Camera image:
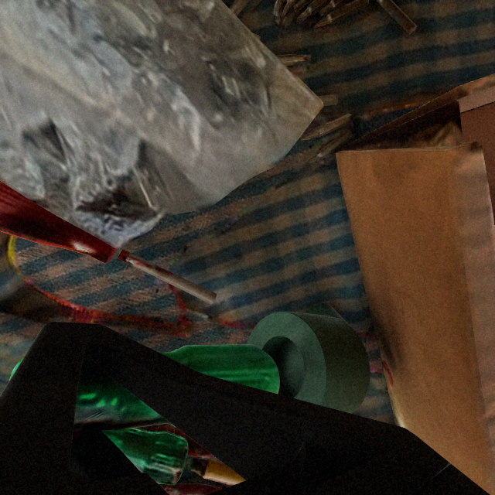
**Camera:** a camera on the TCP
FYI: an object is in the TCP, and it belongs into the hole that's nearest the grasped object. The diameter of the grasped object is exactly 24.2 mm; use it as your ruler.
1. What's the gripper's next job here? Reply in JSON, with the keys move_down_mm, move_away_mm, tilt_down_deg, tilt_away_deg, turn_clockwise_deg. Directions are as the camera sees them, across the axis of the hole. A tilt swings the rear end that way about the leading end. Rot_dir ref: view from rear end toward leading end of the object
{"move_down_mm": -3.4, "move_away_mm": 4.8, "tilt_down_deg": 0, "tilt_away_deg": 0, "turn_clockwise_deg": 0}
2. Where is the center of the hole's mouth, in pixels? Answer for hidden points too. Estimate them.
[280, 367]
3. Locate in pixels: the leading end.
[263, 378]
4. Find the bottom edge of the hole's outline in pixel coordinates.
[283, 401]
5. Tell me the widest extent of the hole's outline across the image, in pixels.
65
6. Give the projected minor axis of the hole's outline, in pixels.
46
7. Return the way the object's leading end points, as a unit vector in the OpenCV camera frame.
[0.74, 0.18, 0.65]
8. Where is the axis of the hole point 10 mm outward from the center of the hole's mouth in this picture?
[262, 368]
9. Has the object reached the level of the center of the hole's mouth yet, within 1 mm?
No
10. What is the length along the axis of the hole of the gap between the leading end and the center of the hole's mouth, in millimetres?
15
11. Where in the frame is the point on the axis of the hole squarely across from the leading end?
[253, 369]
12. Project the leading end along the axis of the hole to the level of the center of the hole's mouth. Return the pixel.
[290, 376]
